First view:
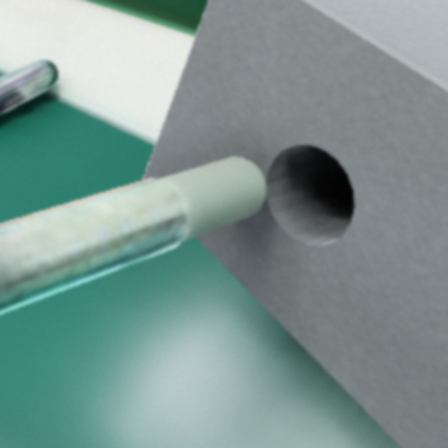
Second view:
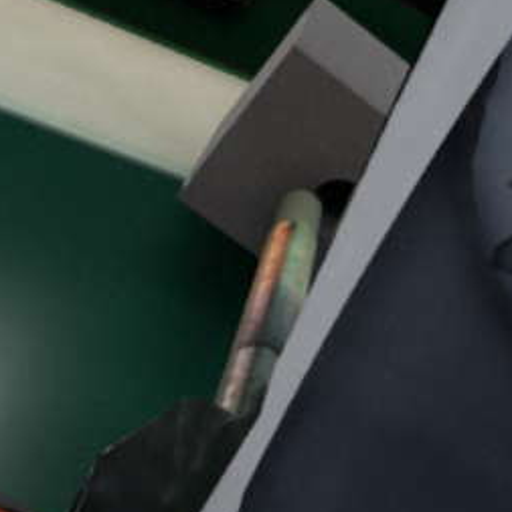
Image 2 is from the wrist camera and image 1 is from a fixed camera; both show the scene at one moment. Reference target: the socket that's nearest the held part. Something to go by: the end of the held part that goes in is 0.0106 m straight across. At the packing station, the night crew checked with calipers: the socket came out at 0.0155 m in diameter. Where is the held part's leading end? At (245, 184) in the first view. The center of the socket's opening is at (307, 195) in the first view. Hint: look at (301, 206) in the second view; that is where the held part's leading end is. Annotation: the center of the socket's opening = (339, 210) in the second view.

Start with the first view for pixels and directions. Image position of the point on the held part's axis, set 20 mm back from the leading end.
(150, 217)

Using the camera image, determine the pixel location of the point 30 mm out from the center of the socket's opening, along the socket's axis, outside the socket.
(158, 245)

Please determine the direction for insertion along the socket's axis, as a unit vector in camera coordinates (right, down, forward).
[0.82, -0.22, 0.53]

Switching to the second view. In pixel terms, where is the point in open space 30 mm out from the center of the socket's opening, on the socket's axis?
(328, 270)

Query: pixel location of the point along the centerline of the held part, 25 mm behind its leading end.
(287, 258)

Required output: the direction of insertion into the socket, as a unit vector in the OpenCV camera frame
[0.14, -0.46, 0.88]

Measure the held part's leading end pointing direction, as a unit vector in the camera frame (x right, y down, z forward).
[0.14, -0.49, 0.86]

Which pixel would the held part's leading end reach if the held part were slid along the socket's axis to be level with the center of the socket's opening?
(303, 200)

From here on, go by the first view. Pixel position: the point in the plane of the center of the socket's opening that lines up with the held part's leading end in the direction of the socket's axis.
(260, 180)

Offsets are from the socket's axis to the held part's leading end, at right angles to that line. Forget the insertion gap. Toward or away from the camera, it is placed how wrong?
Too far away from the camera

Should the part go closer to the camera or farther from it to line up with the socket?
Closer

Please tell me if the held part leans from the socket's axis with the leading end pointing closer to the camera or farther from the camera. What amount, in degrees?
1 degree closer

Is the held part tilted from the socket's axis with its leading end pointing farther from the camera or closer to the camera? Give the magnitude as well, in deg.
1 degree closer

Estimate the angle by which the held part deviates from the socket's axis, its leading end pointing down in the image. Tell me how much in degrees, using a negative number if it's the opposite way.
-1

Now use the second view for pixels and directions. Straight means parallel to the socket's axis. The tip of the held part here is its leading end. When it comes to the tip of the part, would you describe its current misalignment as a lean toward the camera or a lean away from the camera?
Toward

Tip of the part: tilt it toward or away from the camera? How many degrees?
Away, 2°
